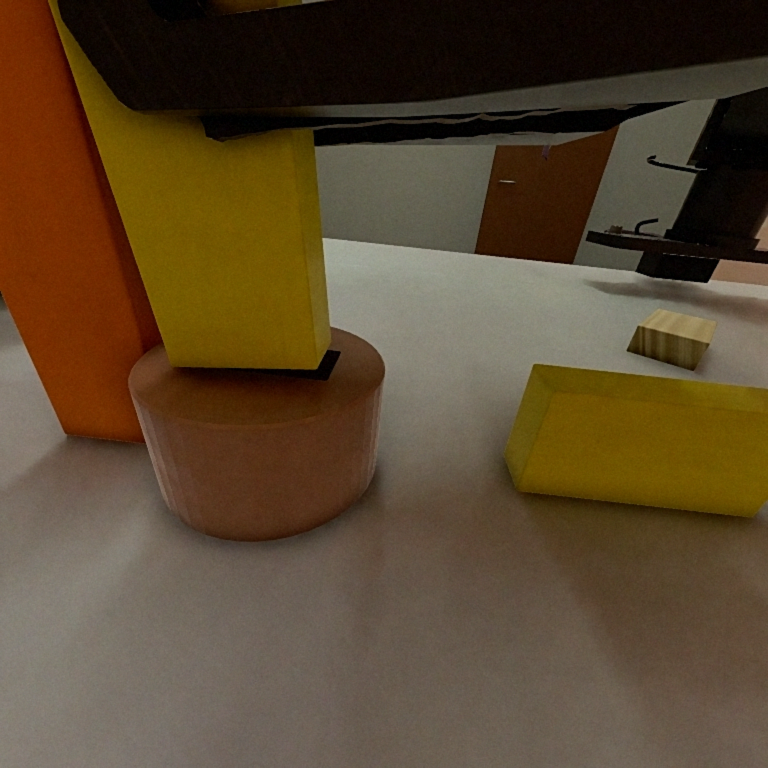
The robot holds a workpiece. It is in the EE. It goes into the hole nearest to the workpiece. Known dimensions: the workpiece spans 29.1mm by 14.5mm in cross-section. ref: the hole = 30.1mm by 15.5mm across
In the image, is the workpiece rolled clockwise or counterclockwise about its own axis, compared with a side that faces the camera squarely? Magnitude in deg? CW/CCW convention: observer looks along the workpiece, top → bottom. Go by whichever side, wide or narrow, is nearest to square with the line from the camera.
Clockwise, 25.4°
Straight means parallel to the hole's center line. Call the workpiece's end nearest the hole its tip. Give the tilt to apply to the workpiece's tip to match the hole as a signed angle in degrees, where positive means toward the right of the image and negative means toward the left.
-5.0°
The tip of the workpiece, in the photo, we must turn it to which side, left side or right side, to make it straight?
left
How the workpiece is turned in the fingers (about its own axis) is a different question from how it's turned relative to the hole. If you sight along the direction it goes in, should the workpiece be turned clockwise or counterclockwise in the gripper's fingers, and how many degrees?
Counterclockwise, 5.7 degrees
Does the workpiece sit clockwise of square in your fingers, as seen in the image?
Yes
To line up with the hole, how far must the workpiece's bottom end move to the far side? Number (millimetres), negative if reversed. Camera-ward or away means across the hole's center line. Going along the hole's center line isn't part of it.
4
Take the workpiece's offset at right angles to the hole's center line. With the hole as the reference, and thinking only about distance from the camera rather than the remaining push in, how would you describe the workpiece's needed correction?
Further from the camera
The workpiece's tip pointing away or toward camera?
toward
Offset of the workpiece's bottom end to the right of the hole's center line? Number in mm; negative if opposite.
-2
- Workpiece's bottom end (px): (257, 354)
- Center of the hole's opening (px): (269, 357)
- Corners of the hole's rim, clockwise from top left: (184, 364), (221, 337), (341, 351), (327, 381)
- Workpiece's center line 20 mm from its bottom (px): (237, 254)
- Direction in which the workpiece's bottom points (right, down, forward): [0.01, 0.88, 0.48]
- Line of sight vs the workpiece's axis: 68.0°
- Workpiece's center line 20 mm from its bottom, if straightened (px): (247, 254)
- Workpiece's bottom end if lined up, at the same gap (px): (268, 346)
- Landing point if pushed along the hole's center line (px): (258, 365)
